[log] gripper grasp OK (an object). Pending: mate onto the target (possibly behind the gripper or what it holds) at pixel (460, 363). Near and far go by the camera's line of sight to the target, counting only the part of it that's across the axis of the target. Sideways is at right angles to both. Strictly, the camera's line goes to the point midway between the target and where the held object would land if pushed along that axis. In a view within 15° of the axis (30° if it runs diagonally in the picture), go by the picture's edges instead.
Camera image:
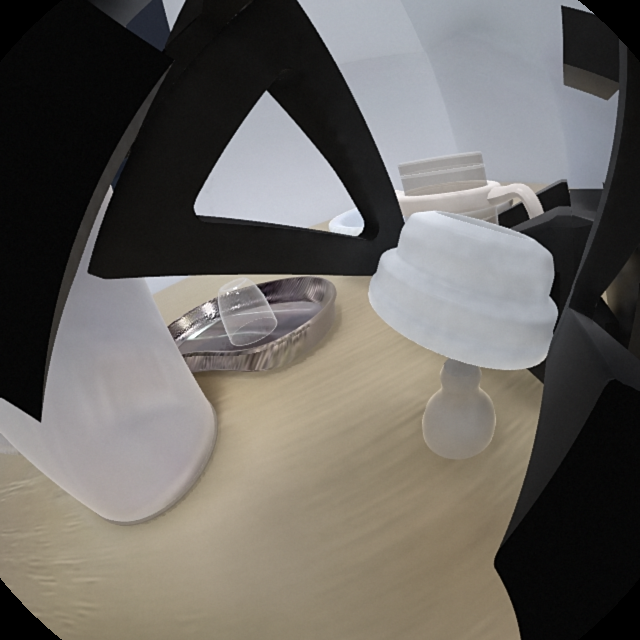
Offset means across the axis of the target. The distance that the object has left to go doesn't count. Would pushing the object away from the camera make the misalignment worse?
Yes

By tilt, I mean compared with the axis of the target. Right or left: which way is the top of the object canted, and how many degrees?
Right, 20 degrees

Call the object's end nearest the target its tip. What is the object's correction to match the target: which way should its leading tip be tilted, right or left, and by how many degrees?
Right, 20 degrees

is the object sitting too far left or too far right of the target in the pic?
too far right
